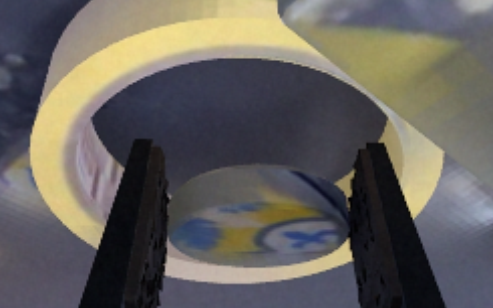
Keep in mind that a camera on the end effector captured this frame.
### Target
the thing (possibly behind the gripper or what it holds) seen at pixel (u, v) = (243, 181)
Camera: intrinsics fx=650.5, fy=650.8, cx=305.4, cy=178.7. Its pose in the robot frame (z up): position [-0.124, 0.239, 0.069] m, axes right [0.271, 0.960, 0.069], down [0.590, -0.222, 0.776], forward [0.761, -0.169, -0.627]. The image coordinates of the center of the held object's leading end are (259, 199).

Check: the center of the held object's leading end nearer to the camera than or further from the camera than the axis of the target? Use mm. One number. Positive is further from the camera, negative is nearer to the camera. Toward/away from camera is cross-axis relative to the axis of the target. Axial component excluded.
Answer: +1.2

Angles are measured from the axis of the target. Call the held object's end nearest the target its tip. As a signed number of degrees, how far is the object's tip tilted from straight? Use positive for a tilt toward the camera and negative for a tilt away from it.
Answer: +13.8°

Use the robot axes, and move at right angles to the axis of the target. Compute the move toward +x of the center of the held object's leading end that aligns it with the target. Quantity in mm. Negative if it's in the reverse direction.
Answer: -2.4

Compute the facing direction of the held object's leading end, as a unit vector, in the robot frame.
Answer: [-0.22, 0.09, -0.97]

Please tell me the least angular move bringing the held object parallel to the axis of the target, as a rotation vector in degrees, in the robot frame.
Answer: [-5, -13, 0]

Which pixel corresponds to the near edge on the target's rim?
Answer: (239, 56)

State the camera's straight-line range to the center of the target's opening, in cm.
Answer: 16.5 cm

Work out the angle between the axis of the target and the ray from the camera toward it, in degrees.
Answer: 51.2

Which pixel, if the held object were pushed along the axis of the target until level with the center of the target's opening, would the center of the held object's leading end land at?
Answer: (258, 184)
